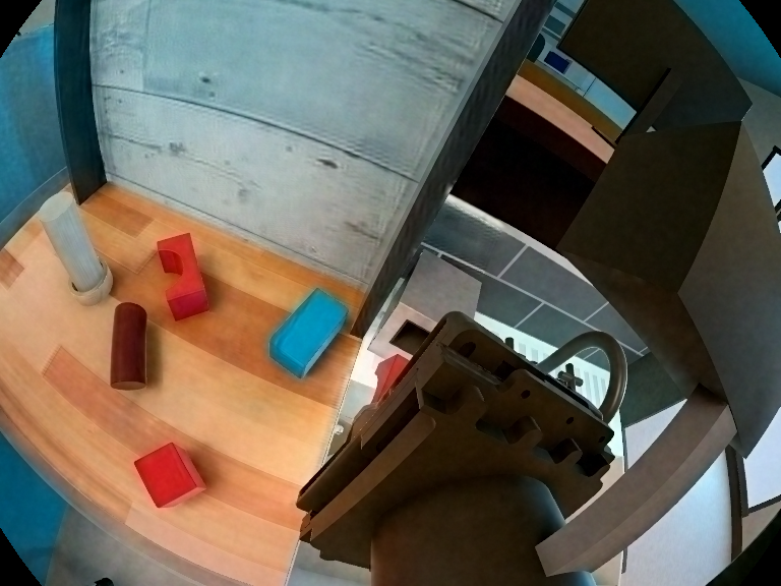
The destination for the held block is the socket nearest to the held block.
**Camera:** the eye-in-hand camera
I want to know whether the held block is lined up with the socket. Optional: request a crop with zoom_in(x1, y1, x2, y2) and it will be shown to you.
zoom_in(350, 290, 460, 400)
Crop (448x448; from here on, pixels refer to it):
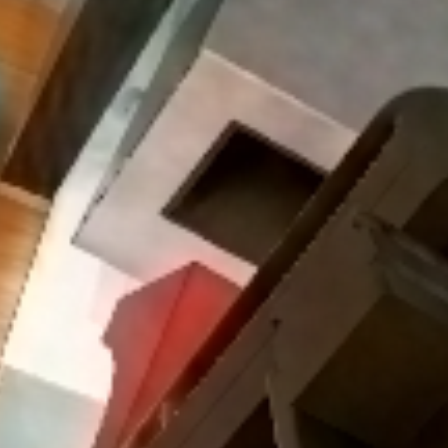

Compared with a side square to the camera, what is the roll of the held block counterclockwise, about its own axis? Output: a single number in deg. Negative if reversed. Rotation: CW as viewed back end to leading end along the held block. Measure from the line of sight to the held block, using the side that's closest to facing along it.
-22.0

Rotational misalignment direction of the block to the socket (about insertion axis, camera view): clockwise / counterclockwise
clockwise

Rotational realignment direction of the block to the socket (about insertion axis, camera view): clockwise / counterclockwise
counterclockwise

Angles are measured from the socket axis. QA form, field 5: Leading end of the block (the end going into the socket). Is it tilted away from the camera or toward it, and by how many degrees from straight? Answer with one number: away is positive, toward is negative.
-9.2°

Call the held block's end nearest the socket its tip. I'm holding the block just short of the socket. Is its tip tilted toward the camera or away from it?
Toward the camera.

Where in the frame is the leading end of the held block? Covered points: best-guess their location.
(232, 320)

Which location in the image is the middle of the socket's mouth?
(283, 218)

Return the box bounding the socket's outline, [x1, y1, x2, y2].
[169, 128, 407, 297]

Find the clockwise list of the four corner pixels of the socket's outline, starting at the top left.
(237, 128), (407, 221), (323, 297), (169, 215)

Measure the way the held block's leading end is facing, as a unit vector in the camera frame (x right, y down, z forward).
[0.36, -0.76, 0.54]

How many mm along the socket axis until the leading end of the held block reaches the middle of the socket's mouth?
22.3 mm

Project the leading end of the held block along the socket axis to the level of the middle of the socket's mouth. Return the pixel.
(273, 215)
